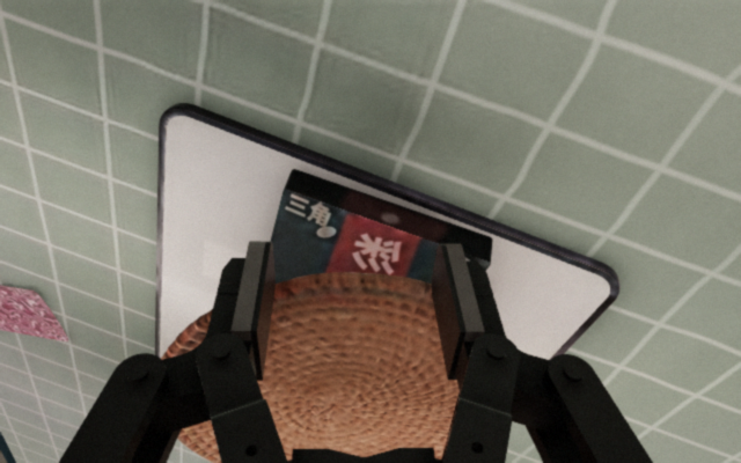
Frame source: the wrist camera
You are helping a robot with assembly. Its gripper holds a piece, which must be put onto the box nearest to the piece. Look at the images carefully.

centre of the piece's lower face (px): (342, 396)
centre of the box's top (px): (344, 315)
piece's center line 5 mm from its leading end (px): (342, 407)
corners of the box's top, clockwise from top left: (286, 178), (491, 265), (385, 410), (239, 351)
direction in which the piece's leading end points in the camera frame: [-0.06, -0.66, 0.75]
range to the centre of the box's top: 28.5 cm
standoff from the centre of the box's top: 51.7 mm
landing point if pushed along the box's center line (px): (372, 306)

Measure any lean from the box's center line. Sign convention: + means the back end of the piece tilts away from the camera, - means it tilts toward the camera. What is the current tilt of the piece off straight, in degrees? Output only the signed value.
-4

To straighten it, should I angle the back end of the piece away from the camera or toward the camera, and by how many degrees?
Away from the camera, 4 degrees

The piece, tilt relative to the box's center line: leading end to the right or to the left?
left

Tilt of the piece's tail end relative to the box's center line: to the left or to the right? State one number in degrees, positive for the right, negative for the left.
17

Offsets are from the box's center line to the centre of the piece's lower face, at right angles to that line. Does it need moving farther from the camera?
Yes.
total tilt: 17°
